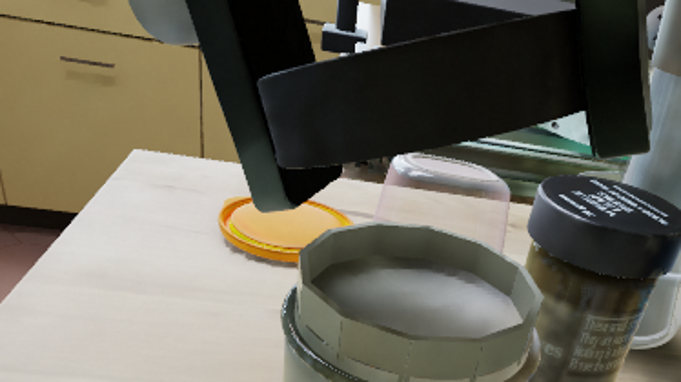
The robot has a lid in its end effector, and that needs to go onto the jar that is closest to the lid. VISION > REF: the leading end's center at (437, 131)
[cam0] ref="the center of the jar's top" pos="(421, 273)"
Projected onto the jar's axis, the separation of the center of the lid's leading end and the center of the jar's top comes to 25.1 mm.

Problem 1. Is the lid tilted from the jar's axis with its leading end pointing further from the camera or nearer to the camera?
Nearer

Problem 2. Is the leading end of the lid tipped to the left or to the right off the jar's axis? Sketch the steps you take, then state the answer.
Leading end at (437, 131)
10 mm back along its center line: (425, 61)
If it were straight, that would be at (449, 62)
The difference has a component of 24.5 px to the left
At about 6.77 px/mm, that's 24.5 / 6.77 = 3.6 mm
Its top leans asin(3.6 / 10) = 21° that way, so its leading end points to the right
So: Right

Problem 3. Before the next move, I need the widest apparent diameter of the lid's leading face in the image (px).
330

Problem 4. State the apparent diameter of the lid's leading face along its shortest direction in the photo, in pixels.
28

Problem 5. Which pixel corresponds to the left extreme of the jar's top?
(300, 250)

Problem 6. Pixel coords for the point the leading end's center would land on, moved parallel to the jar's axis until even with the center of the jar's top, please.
(411, 273)

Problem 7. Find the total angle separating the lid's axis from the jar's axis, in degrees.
24
